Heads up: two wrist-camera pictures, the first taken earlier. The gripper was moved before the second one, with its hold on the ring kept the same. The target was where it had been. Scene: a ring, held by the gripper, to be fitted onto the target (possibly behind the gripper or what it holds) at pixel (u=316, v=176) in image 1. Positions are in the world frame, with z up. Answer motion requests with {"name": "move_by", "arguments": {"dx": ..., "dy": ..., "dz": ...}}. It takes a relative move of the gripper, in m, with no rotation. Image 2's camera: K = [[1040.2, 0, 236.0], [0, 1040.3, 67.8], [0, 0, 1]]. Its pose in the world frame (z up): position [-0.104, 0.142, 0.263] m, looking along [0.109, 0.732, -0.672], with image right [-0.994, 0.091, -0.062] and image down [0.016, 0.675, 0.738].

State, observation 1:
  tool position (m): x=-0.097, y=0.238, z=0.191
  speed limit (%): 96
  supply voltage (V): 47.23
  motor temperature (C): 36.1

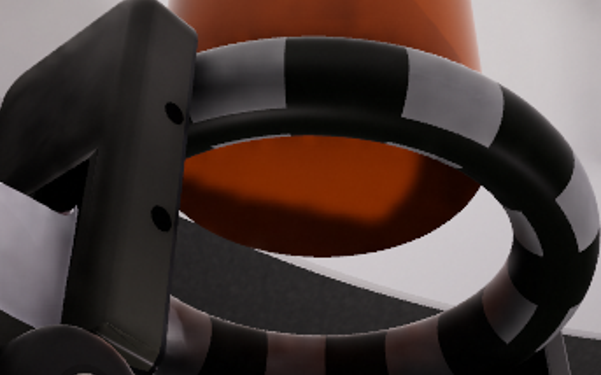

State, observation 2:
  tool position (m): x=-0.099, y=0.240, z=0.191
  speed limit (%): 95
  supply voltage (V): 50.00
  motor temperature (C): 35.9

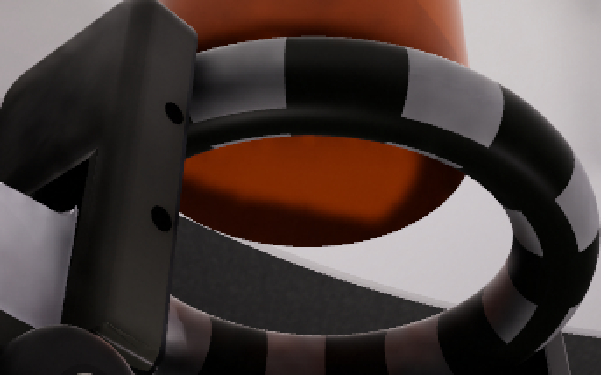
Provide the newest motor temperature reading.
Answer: 35.9 C
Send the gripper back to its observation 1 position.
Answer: {"name": "move_by", "arguments": {"dx": 0.002, "dy": -0.002, "dz": 0.000}}
